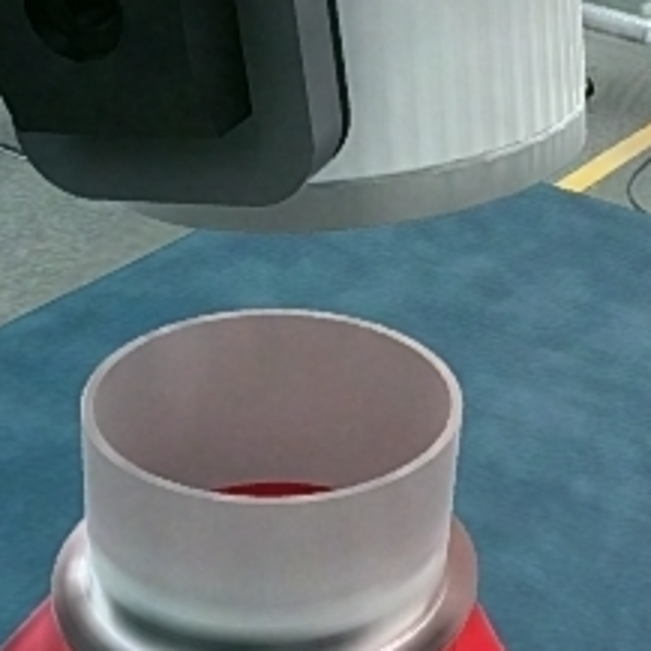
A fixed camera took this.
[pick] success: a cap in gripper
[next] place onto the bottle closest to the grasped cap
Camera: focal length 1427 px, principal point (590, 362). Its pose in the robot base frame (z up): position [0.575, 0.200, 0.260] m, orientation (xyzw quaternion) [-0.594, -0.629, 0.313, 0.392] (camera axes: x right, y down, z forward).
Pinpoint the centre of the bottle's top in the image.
(277, 394)
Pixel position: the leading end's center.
(351, 149)
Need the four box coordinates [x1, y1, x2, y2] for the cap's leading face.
[106, 85, 586, 235]
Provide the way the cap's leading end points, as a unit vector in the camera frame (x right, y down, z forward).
[0.05, 0.89, 0.45]
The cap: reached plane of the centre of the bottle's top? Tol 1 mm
No
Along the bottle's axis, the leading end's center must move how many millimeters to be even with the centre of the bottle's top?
23.7 mm
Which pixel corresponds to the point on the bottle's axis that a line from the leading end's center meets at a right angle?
(280, 157)
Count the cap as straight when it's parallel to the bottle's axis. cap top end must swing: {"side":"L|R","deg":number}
{"side":"R","deg":9}
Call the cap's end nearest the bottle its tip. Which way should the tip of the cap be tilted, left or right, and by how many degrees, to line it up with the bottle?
Left, 9 degrees
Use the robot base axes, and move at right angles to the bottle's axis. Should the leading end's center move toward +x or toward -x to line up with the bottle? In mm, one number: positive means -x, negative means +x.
-3.3
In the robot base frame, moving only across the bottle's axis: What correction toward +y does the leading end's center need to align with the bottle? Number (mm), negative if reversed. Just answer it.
-5.6
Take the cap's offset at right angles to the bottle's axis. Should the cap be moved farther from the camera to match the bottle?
No
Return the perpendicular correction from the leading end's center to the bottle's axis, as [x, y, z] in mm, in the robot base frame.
[3.3, -5.6, 0.0]
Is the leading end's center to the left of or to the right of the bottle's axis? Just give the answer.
Right
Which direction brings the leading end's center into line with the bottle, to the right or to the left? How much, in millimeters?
6.0 mm left
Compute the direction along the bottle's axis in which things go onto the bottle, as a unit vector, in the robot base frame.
[0.00, 0.00, -1.00]
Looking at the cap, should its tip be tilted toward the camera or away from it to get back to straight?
away
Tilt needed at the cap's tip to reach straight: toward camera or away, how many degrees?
Away, 5°
